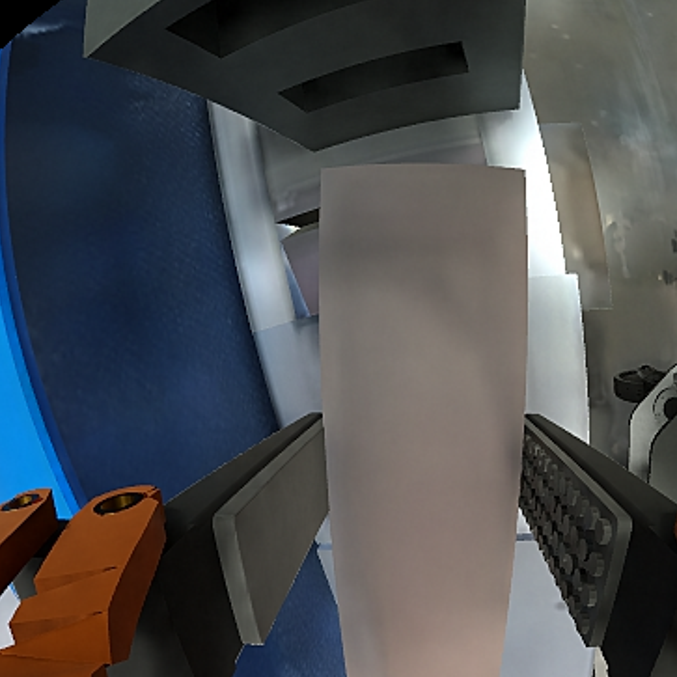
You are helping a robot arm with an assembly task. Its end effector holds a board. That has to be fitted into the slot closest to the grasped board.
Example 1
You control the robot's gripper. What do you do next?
Tilt the board's tail end 9° right and 8° away from the camera, pivoting on its leading end. Roll it 11° counterclockwise, as seen from its tail end. Shift the board 6 mm left and 2 mm away from the camera. Then guide it straight in.
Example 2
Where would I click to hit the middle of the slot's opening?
(375, 76)
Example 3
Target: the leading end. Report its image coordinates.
(423, 177)
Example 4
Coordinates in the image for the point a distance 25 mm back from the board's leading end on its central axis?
(423, 272)
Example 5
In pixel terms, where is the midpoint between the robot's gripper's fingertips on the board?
(424, 451)
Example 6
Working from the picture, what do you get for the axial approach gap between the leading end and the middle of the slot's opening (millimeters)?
33
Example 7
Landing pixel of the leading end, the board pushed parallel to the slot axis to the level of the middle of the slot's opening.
(399, 68)
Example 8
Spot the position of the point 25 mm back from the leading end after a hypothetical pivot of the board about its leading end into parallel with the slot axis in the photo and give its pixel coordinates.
(440, 273)
